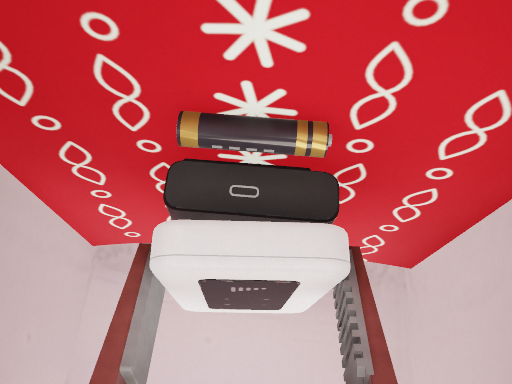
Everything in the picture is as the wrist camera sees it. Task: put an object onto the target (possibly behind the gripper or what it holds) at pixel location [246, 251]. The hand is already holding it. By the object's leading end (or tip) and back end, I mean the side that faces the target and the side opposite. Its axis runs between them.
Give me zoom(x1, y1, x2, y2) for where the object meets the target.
zoom(100, 104, 380, 384)
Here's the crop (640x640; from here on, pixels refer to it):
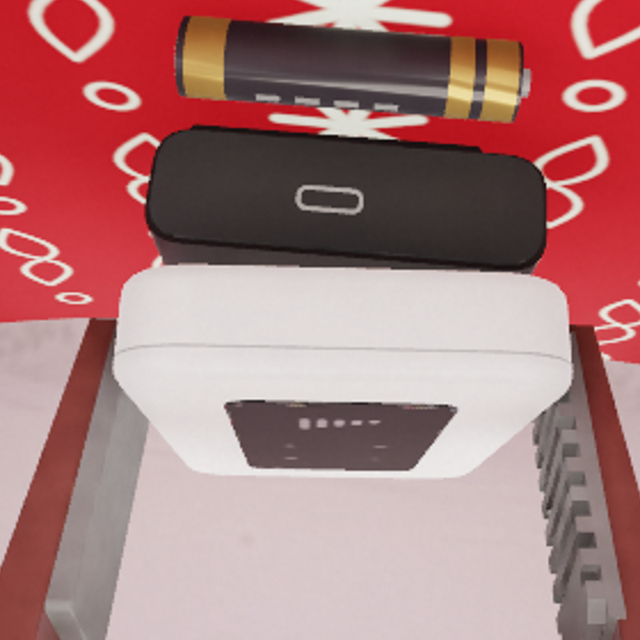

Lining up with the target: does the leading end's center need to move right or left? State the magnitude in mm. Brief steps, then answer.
Leading end at [337, 357], target at [335, 336]
Gap along the axis ≈ 4.6 mm
Pushed straight on, it lands at [339, 330]
Its miss has a component of 3.5 px right
Scale that way ≈ 5.82 px/mm
Offset = 3.5 / 5.82 = 0.6 mm
Answer: 0.6 mm left

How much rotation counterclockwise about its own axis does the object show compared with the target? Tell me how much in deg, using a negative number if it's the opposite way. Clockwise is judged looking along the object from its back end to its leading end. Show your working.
Across its leading end, its midline runs from [164, 353] to [507, 360]
Matched to the target, that would run from [165, 353] to [507, 360]
So it's rolled about 1° clockwise
Answer: -1

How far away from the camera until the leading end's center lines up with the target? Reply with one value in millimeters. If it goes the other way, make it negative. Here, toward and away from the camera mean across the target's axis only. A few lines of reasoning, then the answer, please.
Leading end at [337, 357], target at [335, 336]
Gap along the axis ≈ 4.6 mm
Pushed straight on, it lands at [339, 330]
Its miss has a component of 5.7 px closer to the camera
Scale that way ≈ 1.67 px/mm
Offset = 5.7 / 1.67 = 3.4 mm
Answer: 3.4

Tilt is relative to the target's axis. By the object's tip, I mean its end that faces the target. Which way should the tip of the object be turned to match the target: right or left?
Right

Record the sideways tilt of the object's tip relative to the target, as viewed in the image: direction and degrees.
Left, 4°

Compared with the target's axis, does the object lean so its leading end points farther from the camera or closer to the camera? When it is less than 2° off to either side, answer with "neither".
neither

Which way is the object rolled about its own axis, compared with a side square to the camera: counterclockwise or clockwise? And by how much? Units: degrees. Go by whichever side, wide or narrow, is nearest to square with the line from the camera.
1° clockwise

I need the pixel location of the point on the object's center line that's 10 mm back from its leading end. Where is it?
[336, 417]

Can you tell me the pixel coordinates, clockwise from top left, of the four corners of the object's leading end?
[111, 257], [581, 269], [464, 413], [195, 408]

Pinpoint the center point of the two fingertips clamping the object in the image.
[341, 365]

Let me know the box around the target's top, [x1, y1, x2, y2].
[149, 237, 531, 400]

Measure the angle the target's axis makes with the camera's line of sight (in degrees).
74

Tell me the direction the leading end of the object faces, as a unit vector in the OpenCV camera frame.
[0.01, -0.92, 0.39]
